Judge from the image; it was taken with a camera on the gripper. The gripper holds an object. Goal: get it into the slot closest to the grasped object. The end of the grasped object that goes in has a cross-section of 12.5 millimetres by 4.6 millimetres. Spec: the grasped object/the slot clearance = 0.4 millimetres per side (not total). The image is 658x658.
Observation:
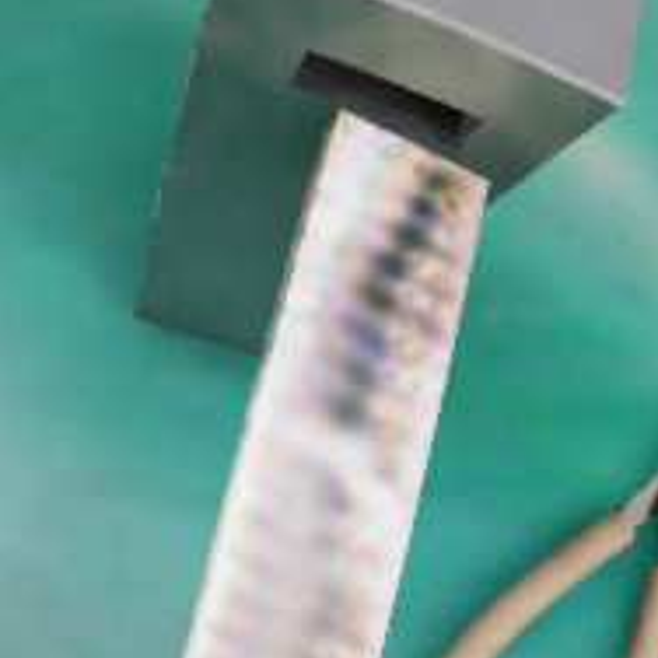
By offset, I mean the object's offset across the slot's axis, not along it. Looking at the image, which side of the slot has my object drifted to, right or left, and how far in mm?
Right, 2.5 mm
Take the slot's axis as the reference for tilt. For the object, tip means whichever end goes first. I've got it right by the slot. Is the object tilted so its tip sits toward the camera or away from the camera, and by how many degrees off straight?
Tip toward the camera, 4.5°
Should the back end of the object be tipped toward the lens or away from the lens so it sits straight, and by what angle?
Toward the lens, 4.5°
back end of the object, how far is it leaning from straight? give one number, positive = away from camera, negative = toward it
+4.5°
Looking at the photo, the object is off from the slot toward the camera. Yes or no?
No
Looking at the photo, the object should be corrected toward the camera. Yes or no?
Yes
